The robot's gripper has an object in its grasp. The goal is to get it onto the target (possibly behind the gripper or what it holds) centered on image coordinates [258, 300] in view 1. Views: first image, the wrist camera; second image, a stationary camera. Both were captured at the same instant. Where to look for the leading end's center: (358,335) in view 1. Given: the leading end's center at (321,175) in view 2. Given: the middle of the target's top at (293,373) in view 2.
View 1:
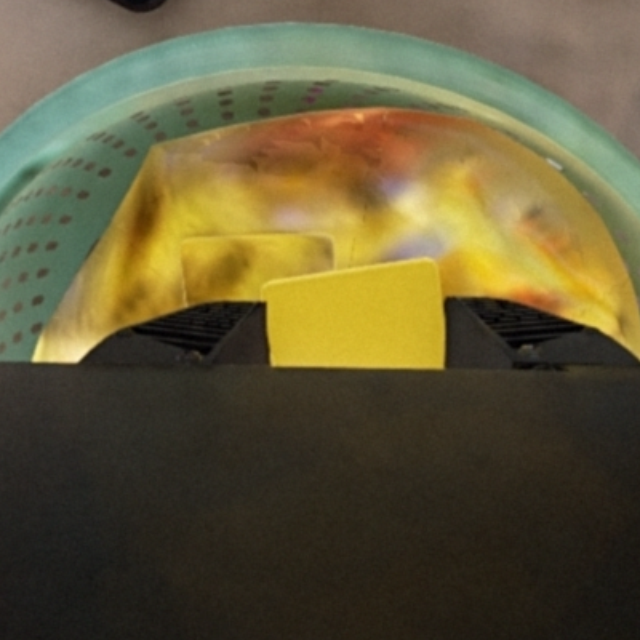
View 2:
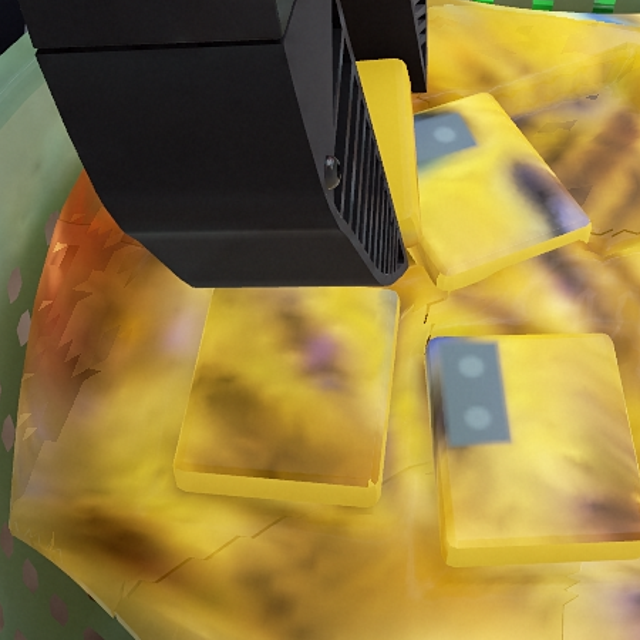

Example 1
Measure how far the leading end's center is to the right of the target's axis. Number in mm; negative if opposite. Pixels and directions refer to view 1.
+25.7

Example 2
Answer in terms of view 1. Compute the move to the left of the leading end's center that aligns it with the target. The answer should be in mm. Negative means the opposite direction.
+25.7

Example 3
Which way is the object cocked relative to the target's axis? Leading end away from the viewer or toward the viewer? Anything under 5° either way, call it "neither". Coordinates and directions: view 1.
away

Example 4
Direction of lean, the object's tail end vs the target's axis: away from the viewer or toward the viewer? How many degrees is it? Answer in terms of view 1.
toward, 14°

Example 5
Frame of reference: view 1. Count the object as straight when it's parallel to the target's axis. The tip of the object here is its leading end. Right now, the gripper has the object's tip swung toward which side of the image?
Right

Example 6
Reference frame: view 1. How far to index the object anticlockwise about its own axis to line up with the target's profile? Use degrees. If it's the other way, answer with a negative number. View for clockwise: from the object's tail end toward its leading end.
-7

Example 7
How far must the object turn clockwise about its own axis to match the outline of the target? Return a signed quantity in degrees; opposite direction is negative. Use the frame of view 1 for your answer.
+7
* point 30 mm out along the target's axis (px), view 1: (240,354)
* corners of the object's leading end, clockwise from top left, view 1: (262,281), (433,256), (451,388), (286,412)
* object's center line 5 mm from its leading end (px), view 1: (358,340)
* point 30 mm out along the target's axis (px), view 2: (289,251)
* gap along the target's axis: 19.1 mm
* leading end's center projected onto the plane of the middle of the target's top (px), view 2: (321,252)
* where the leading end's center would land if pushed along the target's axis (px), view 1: (358,303)

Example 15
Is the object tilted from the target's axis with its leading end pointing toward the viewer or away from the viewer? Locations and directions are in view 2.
toward

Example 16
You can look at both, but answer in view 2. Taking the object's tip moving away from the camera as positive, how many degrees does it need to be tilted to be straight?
2°
